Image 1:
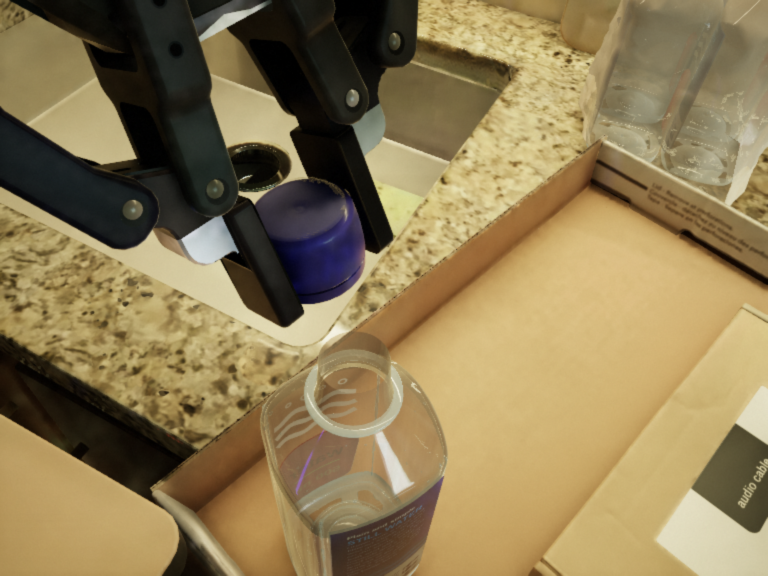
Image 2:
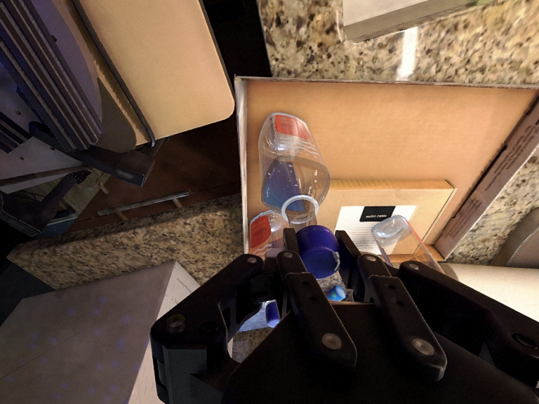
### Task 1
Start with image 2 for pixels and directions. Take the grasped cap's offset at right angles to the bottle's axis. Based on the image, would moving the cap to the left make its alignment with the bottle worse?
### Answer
No

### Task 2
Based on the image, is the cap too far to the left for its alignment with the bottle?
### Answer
No

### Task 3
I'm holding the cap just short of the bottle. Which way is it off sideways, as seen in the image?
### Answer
Right.

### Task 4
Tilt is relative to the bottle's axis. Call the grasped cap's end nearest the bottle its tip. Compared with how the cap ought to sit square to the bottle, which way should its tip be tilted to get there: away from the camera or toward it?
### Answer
Toward it

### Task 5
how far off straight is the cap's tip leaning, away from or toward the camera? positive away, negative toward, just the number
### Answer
+9°

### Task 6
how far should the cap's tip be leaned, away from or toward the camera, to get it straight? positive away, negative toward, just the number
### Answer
-9°

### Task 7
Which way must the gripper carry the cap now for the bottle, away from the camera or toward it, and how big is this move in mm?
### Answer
Away from the camera, 15.6 mm.

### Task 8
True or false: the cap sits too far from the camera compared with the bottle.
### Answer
False

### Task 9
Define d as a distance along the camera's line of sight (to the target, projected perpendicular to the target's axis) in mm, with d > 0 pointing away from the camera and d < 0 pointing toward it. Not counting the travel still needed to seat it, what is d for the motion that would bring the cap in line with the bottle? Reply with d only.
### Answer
15.6
